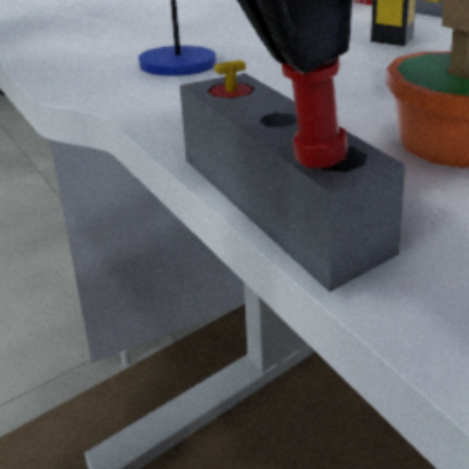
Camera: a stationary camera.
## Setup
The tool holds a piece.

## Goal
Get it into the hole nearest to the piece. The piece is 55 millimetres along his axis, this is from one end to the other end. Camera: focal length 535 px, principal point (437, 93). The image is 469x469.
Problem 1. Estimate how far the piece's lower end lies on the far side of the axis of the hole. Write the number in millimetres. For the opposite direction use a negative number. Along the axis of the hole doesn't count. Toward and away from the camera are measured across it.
-4

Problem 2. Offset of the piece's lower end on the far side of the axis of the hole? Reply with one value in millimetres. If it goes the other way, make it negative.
-4

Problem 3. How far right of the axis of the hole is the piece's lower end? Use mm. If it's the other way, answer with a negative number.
-7

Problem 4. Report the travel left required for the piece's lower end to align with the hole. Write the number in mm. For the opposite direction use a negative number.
-7

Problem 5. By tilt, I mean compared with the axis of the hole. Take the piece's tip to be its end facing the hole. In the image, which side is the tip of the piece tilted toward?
Right

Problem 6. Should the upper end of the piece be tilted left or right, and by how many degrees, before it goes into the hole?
Right, 6 degrees

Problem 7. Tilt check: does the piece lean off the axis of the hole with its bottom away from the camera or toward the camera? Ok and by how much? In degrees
away, 5 deg

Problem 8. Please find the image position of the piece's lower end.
(322, 155)

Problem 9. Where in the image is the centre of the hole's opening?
(339, 158)

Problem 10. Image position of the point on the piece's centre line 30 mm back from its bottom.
(313, 86)

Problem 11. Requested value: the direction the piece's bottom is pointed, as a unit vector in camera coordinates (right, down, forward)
[0.01, 0.89, 0.45]

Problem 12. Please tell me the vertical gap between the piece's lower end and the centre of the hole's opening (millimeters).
3 mm

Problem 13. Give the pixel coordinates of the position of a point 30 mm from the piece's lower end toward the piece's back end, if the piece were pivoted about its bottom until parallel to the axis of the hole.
(323, 83)

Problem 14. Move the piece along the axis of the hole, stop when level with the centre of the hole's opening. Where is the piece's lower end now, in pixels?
(322, 163)

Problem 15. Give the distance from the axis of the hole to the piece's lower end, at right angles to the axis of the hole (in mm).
8 mm

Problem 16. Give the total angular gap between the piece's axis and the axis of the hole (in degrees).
8 deg
